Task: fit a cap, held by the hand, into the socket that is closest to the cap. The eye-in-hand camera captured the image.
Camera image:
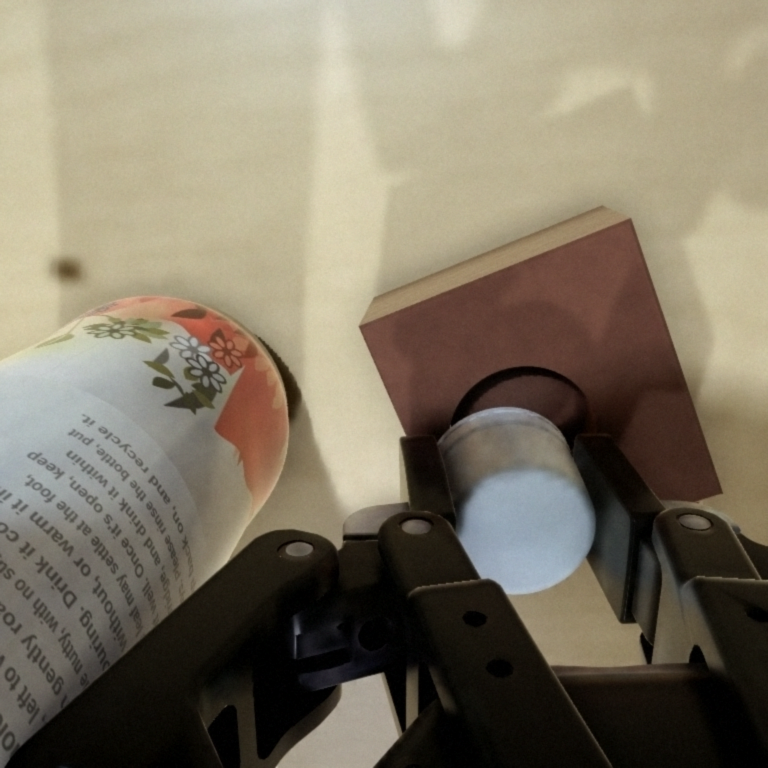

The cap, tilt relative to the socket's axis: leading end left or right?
left
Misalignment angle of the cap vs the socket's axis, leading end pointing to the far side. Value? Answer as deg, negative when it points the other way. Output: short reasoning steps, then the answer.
If it were straight, the cap would be seen about 23° from end-on
It's seen about 31° from end-on
Its rear end leans 31 - 23 = 8° to the far side, so its leading end points to the near side
Answer: -8
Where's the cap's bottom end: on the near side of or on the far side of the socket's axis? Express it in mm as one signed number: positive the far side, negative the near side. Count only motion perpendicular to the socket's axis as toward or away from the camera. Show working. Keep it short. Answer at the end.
Leading end at [498, 471], socket at [522, 435]
Gap along the axis ≈ 6.9 mm
Pushed straight in, it lands at [496, 458]
Its miss has a component of 19.5 px to the far side
Scale that way ≈ 4.17 px/mm
Offset = 19.5 / 4.17 = 4.7 mm
Answer: 4.7
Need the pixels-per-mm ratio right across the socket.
4.5
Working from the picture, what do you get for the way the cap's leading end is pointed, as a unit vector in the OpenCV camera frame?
[-0.03, -0.39, 0.92]
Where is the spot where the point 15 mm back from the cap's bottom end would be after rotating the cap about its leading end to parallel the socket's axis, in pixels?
[502, 500]
